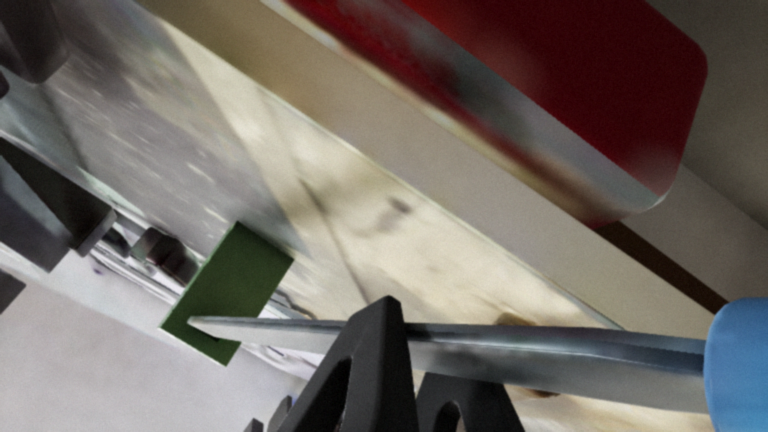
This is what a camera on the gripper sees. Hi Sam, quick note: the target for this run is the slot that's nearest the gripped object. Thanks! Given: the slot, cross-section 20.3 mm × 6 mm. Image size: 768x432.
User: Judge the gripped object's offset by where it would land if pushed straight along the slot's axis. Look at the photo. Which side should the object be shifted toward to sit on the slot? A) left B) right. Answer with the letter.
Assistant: B
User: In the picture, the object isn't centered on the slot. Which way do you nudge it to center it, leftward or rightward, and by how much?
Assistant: Rightward, 4.1 mm
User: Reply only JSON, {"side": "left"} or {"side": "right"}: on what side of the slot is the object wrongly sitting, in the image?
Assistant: {"side": "left"}
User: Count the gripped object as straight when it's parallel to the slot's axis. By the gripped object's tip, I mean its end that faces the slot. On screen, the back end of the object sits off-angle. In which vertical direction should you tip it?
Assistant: Up
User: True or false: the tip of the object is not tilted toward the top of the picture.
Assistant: False
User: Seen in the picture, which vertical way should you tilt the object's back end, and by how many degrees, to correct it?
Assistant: Up, 2°
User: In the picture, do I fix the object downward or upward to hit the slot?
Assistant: Fix it downward in the picture.
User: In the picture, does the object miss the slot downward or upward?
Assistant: It misses upward in the picture.
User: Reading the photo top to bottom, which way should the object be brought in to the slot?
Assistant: Toward the bottom
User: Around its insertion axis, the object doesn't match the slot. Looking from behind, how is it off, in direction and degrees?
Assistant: Counter-clockwise by 5°
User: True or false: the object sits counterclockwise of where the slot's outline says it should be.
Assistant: True.
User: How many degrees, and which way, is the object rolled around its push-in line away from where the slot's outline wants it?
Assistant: 5° counterclockwise.
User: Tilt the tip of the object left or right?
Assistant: Right
